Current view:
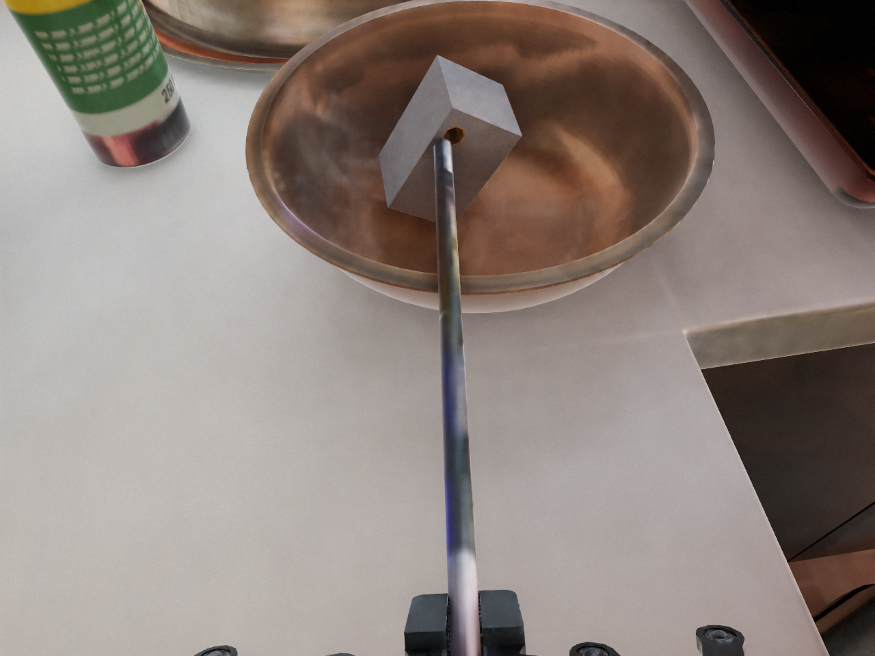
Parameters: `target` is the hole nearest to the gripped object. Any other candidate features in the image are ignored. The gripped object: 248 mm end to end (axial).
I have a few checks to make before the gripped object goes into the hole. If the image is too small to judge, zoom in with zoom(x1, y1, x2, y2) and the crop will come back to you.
zoom(390, 100, 490, 200)
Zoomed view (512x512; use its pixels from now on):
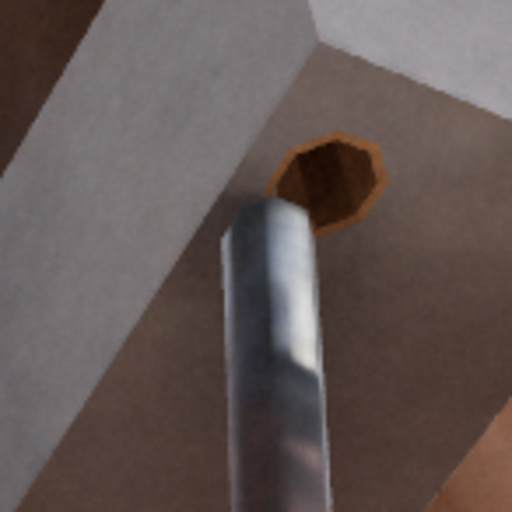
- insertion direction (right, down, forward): [-0.16, -0.80, 0.58]

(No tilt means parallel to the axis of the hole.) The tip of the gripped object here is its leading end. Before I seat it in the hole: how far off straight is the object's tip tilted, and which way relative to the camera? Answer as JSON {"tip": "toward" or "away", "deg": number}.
{"tip": "away", "deg": 14.1}

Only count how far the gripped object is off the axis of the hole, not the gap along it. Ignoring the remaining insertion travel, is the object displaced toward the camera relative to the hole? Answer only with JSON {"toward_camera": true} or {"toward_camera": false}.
{"toward_camera": false}

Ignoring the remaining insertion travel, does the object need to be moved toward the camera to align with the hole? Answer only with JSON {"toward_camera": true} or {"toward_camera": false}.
{"toward_camera": true}
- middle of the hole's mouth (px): [326, 185]

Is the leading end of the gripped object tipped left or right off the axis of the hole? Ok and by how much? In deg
right, 5.2 deg

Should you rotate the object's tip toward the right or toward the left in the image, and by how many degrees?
Toward the left, 5.2°
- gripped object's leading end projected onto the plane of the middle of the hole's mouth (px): [265, 226]
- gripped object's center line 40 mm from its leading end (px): [279, 467]
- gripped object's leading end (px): [268, 237]
